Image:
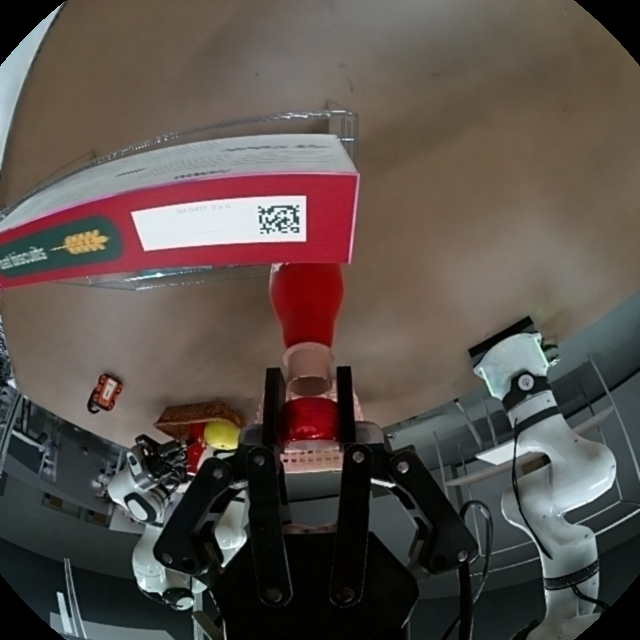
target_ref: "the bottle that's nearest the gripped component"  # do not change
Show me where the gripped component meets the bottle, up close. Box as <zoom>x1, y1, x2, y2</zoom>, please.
<zoom>250, 360, 370, 480</zoom>
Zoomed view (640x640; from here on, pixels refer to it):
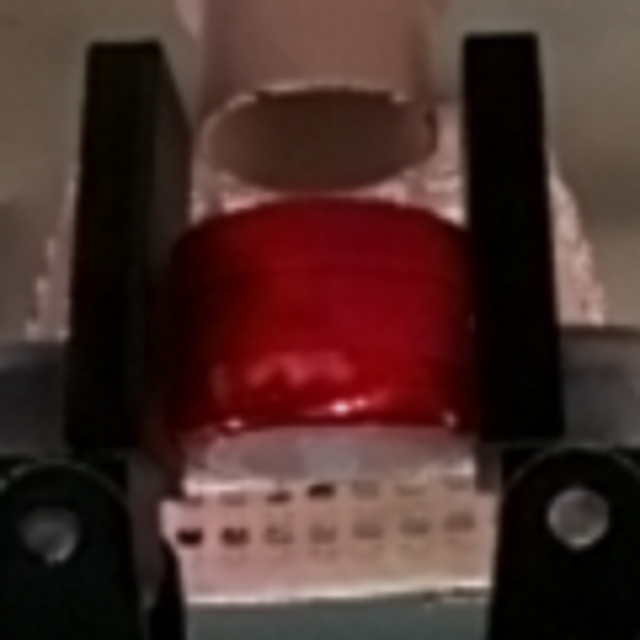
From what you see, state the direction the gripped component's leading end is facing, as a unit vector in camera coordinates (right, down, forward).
[-0.05, -0.78, 0.62]
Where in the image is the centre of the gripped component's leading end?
[322, 255]
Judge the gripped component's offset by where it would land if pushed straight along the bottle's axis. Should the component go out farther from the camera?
Yes
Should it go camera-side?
No.
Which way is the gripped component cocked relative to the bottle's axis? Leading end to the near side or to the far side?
near side
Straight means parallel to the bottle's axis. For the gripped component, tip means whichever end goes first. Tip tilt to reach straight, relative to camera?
4° away from the camera.
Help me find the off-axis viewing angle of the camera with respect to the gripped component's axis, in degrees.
69
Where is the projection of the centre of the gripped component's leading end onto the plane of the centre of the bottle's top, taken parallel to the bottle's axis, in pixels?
[319, 134]
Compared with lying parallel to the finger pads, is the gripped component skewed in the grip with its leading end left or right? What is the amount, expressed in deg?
1° left
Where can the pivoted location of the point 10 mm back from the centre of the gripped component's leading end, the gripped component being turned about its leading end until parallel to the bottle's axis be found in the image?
[325, 356]
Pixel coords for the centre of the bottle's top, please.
[318, 145]
